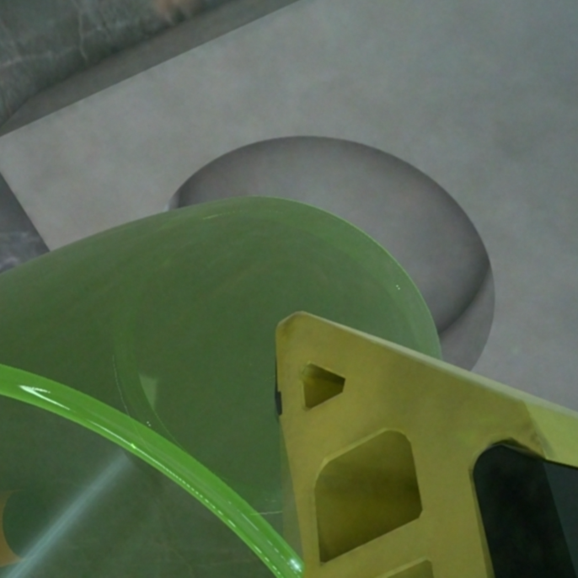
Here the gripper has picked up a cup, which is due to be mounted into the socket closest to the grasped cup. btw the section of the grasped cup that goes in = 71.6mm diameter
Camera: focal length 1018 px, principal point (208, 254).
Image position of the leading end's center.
(272, 357)
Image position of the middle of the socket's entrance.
(314, 296)
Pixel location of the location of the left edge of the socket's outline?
(148, 250)
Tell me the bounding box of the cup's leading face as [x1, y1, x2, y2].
[119, 193, 444, 505]
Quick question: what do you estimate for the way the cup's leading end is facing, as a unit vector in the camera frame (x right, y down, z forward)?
[0.36, -0.33, 0.87]
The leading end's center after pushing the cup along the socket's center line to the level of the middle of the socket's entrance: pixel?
(300, 260)
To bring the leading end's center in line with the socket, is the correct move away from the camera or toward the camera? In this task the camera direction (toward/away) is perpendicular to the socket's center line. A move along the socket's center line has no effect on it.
Away
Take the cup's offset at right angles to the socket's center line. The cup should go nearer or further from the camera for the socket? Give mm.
Further, 8 mm.
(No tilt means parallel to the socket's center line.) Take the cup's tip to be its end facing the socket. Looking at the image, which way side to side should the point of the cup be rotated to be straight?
Left
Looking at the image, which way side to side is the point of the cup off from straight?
Right
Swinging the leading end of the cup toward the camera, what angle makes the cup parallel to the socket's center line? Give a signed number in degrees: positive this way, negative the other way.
8
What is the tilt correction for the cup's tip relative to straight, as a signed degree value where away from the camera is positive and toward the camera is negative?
-8°
